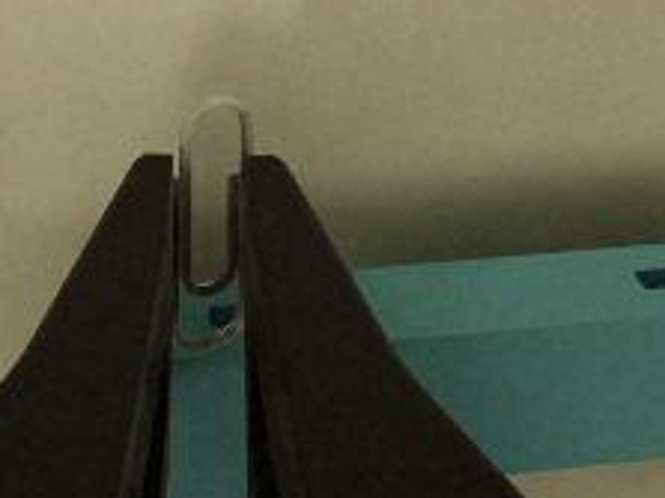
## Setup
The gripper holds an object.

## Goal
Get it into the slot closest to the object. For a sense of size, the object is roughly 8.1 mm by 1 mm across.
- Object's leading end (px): (208, 349)
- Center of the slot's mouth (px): (256, 313)
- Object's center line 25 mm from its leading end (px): (210, 136)
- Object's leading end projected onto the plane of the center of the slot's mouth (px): (208, 360)
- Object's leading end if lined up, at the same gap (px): (256, 303)
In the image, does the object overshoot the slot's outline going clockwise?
No.
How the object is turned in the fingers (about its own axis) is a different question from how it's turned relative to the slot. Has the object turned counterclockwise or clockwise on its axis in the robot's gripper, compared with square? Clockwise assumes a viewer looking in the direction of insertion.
Counterclockwise
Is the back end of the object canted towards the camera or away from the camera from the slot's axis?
Towards
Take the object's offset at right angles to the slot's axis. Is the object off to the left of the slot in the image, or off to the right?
It's off to the left.
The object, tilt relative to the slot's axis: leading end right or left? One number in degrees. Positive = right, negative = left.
0
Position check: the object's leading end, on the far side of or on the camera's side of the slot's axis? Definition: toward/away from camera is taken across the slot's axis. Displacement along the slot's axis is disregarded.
Camera's side
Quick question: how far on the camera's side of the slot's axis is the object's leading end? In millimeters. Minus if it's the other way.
+6.1
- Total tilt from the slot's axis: 5°
